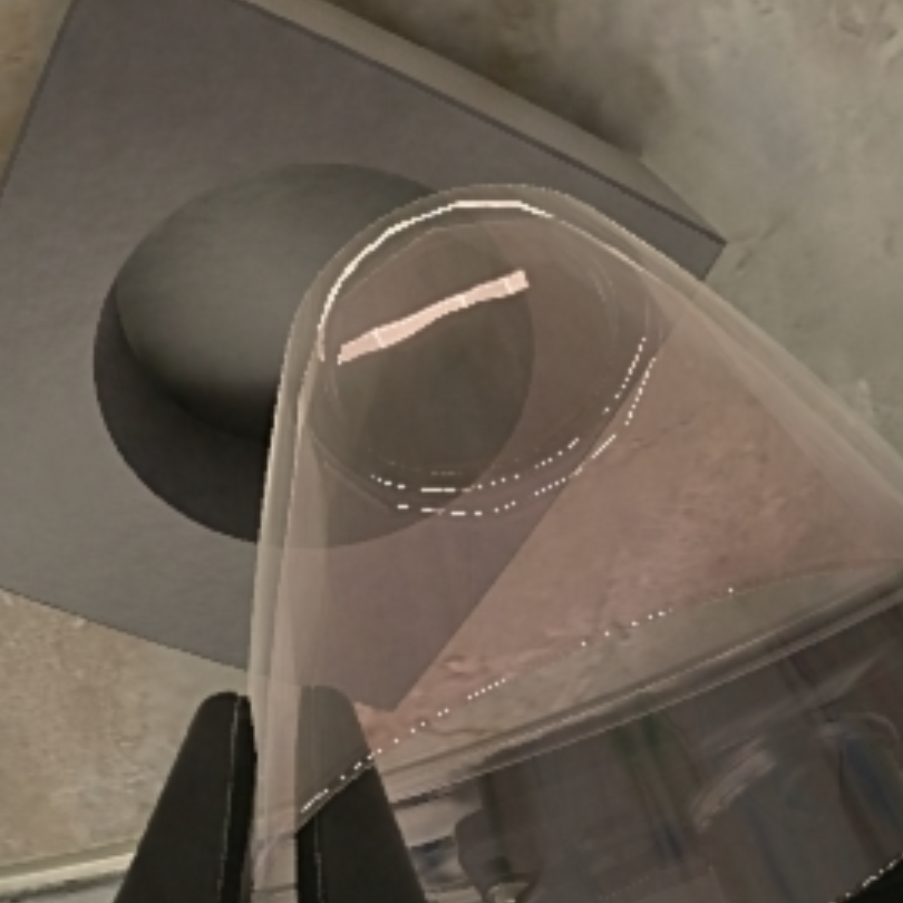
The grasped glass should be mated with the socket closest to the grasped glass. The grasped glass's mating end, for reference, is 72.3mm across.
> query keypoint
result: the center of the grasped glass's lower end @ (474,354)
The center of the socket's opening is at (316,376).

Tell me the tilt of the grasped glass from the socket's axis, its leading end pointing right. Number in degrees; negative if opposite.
-1
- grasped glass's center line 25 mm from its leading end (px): (515,451)
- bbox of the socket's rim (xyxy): [95, 163, 533, 548]
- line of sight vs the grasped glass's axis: 37°

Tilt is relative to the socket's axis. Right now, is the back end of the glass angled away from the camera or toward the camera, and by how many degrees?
Away from the camera, 5 degrees
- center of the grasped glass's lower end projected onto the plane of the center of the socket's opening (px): (468,341)
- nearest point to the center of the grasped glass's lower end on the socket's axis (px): (318,390)
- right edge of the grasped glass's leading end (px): (649,302)
